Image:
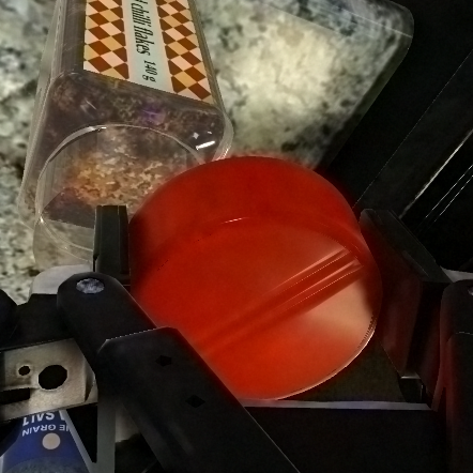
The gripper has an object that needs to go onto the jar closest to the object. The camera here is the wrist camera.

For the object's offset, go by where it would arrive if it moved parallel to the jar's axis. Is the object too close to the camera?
Yes.

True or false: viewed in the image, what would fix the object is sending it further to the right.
False

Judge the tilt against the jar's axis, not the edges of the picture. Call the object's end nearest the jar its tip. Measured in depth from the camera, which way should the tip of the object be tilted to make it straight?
Toward the camera

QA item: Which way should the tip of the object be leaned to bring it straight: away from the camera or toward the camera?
The tip should be leaned 5° toward the camera.
